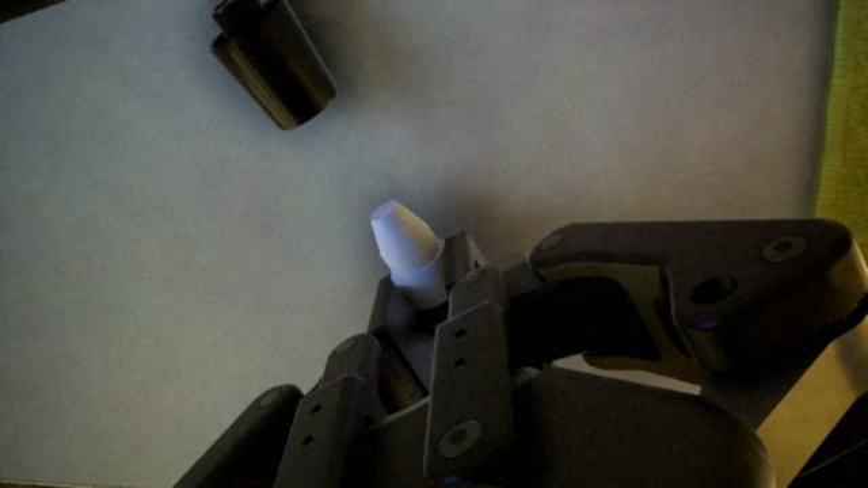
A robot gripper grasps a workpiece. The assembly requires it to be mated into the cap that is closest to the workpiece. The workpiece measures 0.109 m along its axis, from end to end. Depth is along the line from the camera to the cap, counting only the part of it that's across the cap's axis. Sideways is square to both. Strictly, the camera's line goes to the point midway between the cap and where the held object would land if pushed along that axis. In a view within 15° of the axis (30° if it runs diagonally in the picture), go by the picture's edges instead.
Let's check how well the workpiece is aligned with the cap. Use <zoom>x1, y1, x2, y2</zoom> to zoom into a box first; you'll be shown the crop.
<zoom>170, 10, 520, 360</zoom>
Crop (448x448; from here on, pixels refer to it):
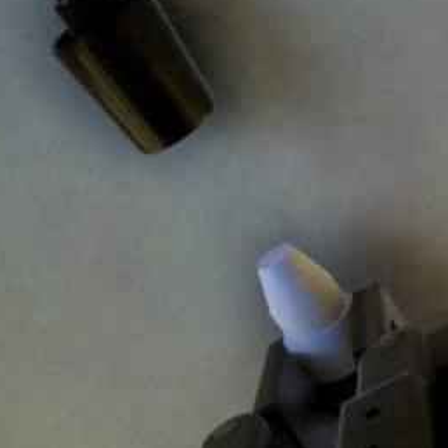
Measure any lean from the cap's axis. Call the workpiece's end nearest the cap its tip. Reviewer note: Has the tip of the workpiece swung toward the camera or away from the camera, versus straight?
The tip has swung 6° away from the camera.
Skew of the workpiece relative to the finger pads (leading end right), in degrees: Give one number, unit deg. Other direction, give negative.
0
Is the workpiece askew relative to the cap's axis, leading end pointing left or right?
Right
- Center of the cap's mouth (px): (177, 125)
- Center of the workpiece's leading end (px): (274, 256)
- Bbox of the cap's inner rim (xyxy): [144, 101, 211, 151]
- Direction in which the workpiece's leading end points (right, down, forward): [-0.50, -0.75, -0.43]
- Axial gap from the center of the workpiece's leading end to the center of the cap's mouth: 31.2 mm
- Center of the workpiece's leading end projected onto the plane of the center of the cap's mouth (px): (181, 130)
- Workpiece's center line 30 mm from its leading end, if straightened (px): (347, 355)
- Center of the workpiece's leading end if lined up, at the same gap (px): (269, 250)
